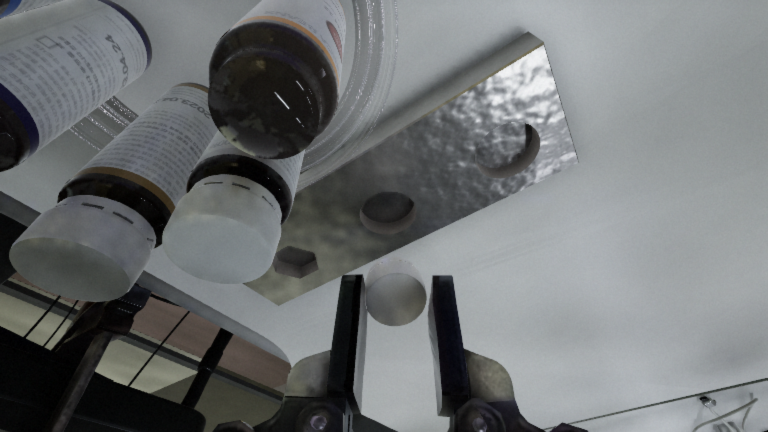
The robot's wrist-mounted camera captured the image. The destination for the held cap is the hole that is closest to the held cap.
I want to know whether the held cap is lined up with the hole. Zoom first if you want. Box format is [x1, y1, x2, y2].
[270, 140, 460, 330]
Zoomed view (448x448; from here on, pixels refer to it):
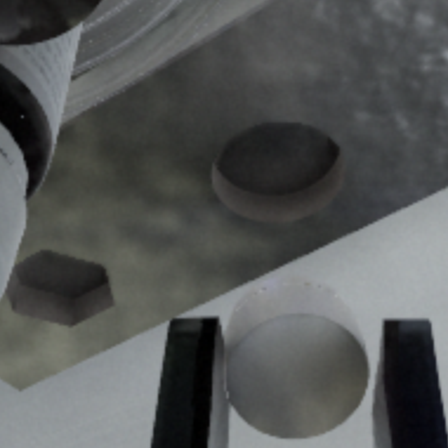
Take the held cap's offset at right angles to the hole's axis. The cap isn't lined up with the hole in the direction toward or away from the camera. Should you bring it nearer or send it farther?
Nearer
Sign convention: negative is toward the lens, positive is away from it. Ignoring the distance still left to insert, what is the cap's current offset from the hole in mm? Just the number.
2.2
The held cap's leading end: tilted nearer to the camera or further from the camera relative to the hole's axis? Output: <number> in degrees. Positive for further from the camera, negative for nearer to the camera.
24
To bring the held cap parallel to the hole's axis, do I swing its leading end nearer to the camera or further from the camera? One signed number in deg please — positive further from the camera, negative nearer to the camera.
-24
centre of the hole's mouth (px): (278, 174)
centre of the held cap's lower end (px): (290, 333)
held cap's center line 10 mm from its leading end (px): (295, 366)
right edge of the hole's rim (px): (345, 168)
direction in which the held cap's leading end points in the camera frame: [-0.04, -0.30, 0.95]
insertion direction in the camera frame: [-0.06, -0.66, 0.75]
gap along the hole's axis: 36.1 mm
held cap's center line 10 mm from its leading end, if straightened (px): (295, 386)
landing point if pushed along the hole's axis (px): (276, 183)
